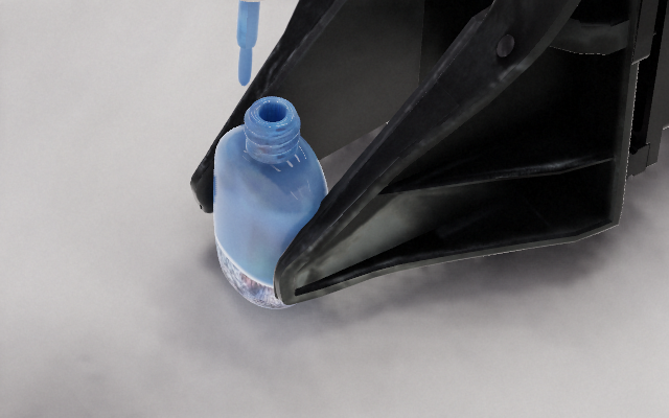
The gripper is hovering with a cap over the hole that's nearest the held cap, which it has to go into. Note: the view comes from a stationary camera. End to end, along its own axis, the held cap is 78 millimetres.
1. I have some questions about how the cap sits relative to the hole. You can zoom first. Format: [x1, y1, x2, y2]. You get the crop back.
[150, 0, 320, 170]
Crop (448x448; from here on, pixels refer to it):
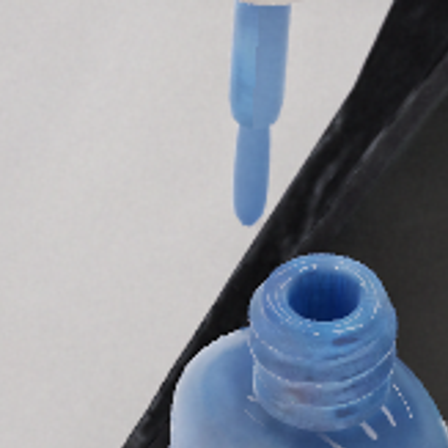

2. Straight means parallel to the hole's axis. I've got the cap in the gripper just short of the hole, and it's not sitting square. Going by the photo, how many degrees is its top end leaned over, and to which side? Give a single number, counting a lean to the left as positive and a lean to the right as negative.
-2°

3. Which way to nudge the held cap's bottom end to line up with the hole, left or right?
right

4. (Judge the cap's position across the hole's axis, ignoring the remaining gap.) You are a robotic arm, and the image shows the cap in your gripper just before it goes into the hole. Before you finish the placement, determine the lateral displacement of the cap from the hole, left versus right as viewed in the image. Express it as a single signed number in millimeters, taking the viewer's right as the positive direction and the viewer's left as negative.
-7 mm

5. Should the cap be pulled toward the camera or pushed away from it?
pulled

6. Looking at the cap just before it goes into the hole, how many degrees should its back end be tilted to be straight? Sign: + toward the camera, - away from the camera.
-5°
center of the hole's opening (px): (323, 294)
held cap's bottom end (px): (247, 221)
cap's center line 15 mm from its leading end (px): (256, 99)
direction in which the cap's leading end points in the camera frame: [-0.07, 0.65, 0.76]
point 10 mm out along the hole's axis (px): (325, 207)
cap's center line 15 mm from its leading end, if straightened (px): (249, 89)
